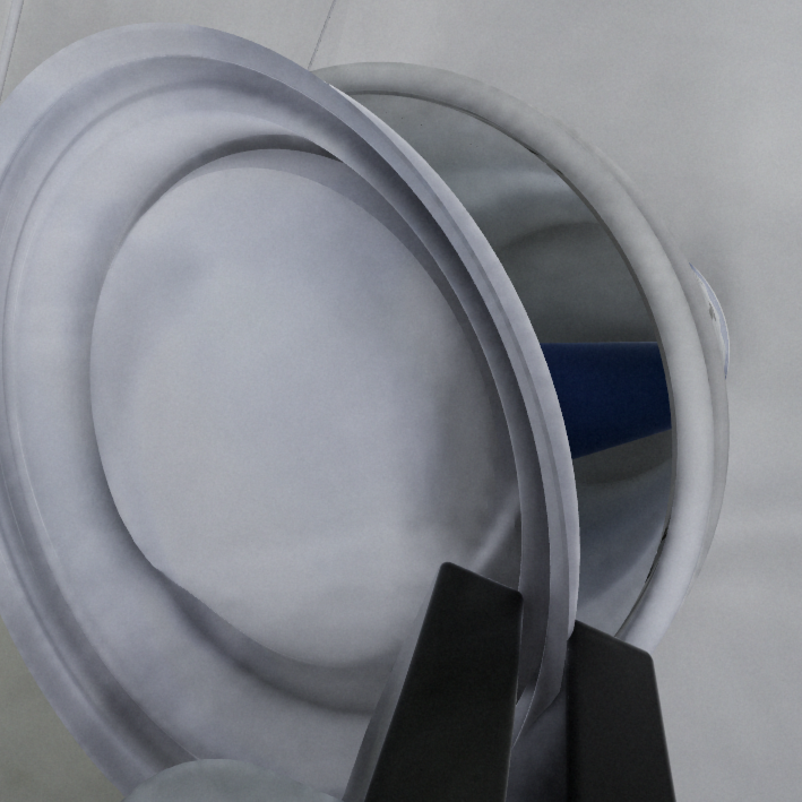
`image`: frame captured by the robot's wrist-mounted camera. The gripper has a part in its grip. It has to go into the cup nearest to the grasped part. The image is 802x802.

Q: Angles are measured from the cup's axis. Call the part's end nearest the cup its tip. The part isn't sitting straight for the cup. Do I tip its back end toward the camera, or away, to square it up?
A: Toward
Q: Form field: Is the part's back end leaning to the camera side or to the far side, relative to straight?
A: The back end leans 5° to the far side.
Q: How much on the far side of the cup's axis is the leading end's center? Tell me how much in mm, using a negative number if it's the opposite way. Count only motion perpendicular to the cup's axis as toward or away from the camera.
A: +4
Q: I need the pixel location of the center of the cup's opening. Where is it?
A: (328, 419)
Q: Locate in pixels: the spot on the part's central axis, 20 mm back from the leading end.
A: (149, 482)
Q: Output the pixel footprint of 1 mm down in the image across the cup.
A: 7.6
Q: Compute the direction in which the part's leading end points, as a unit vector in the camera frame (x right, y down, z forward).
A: [0.64, -0.19, 0.74]
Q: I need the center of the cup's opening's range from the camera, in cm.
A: 10.3 cm
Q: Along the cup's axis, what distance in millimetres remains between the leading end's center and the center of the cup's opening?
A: 7 mm
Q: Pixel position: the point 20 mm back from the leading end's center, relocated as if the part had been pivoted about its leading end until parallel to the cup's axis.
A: (156, 465)
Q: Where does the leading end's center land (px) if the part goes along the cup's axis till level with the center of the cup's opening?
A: (304, 426)
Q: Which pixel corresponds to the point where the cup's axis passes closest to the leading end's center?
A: (295, 427)
